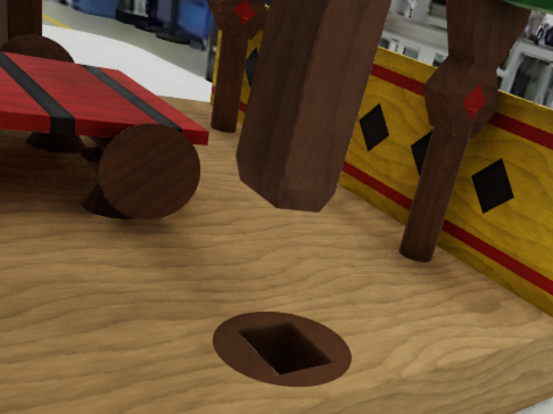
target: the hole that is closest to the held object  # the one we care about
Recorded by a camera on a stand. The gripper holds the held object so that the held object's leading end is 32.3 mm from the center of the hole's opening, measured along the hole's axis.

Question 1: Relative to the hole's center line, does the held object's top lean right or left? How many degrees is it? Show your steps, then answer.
Bottom at [279, 197]
20 mm back along its center line: [310, 78]
If it were straight, that would be at [301, 76]
The difference has a component of 8.9 px right
At about 6.58 px/mm, that's 8.9 / 6.58 = 1.4 mm
Its top leans asin(1.4 / 20) = 4° that way, so its bottom points left
So: right, 4 degrees
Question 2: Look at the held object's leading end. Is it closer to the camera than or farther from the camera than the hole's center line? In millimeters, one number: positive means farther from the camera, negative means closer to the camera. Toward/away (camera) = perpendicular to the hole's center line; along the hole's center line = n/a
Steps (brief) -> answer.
Bottom at [279, 197], hole at [284, 345]
Gap along the axis ≈ 32.3 mm
Pushed straight in, it lands at [250, 354]
Its miss has a component of 14.0 px closer to the camera
Scale that way ≈ 2.69 px/mm
Offset = 14.0 / 2.69 = 5.2 mm
So: -5.2
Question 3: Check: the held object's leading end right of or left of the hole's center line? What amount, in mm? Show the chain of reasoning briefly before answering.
Bottom at [279, 197], hole at [284, 345]
Gap along the axis ≈ 32.3 mm
Pushed straight in, it lands at [250, 354]
Its miss has a component of 31.7 px left
Scale that way ≈ 5.15 px/mm
Offset = 31.7 / 5.15 = 6.2 mm
So: left, 6.2 mm
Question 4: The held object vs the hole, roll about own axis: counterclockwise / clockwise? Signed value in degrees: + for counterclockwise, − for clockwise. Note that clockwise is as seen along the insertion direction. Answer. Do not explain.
-1
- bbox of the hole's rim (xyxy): [239, 322, 330, 372]
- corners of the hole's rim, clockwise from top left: [239, 330], [289, 322], [330, 361], [279, 372]
